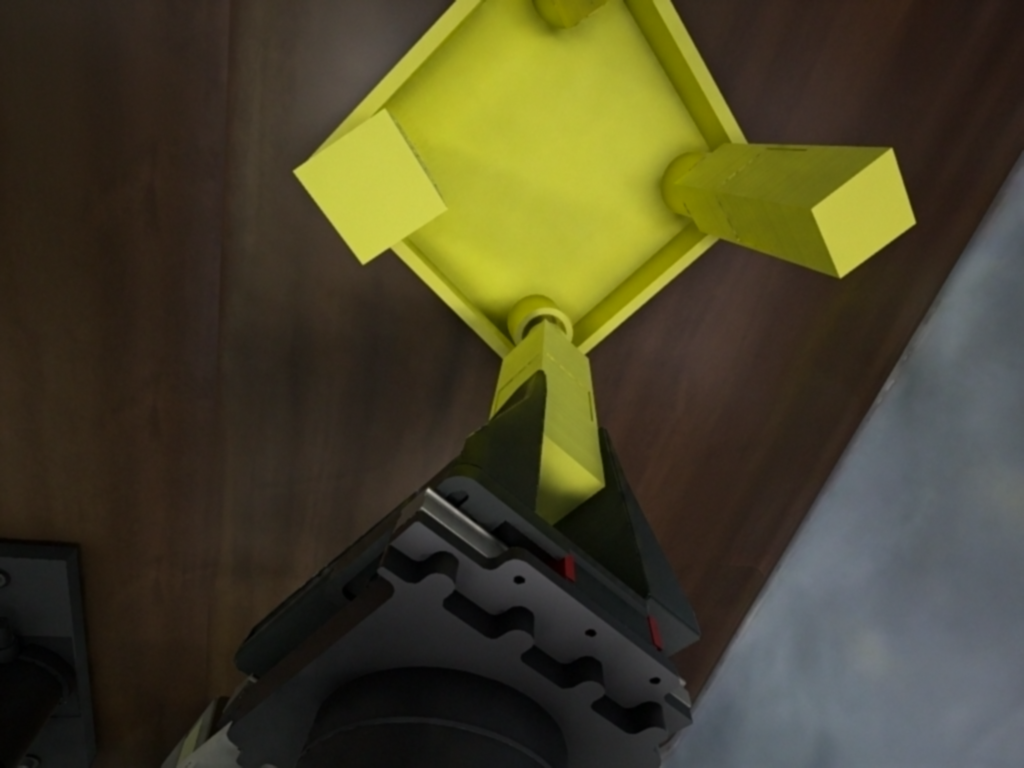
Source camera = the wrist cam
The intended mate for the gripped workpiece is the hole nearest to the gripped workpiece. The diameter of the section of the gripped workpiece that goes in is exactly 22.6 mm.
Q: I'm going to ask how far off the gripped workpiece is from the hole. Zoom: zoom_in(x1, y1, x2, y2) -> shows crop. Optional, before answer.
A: zoom_in(510, 290, 610, 390)
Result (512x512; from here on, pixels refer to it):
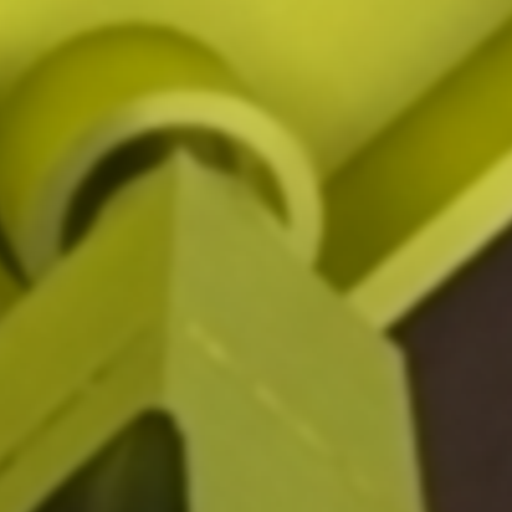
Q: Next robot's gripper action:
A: Tilt the gripped workpiece's tail end 14.5° right, pivoting on its leading end. Move the gripped workpiece 0.7 mm toward the top of the picture. Then slide it straight in.
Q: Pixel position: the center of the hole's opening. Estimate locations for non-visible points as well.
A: [175, 236]
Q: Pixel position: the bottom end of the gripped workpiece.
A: [185, 254]
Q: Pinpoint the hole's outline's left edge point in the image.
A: [59, 243]
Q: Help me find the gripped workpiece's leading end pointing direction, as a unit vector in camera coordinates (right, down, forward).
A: [0.08, -0.45, 0.89]
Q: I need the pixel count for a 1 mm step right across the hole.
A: 9.2
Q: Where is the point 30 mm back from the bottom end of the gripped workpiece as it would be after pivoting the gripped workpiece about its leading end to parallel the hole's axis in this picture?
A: [258, 366]
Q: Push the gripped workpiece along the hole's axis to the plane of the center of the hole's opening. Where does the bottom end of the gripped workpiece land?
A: [177, 242]
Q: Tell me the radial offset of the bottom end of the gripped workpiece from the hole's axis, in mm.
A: 0.7 mm
